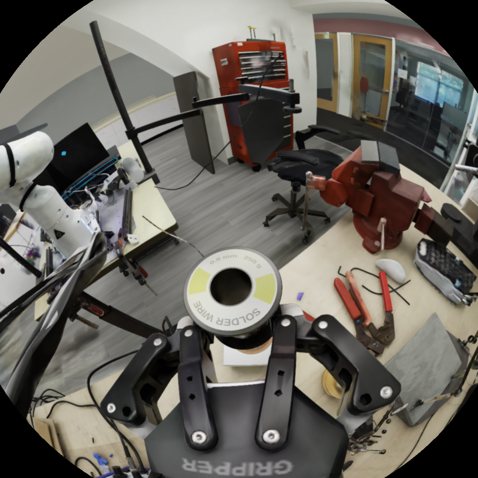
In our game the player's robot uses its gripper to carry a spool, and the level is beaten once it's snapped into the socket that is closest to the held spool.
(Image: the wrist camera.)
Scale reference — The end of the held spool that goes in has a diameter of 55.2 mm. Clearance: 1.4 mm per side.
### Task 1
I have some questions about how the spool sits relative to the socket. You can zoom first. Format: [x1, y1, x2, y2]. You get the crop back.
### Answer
[130, 190, 340, 400]
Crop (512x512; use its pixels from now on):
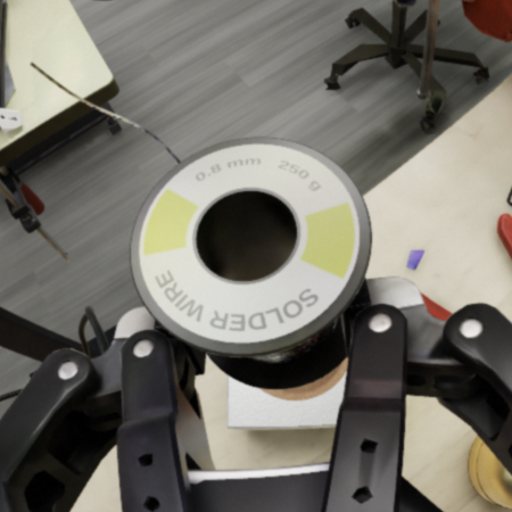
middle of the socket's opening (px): x=295, y=345
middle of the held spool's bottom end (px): x=278, y=307
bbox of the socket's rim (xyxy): [247, 300, 345, 393]
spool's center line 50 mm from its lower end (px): x=253, y=243
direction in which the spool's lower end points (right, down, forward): [0.14, 0.64, 0.76]
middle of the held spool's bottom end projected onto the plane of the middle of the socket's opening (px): x=306, y=365

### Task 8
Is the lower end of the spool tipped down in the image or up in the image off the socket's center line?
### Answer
down

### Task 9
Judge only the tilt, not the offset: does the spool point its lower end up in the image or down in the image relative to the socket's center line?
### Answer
down

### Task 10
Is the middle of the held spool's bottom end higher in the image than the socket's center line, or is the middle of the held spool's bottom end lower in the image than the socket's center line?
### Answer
lower

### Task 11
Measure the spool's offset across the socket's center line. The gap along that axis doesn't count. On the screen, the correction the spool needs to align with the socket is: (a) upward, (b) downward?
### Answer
(a) upward
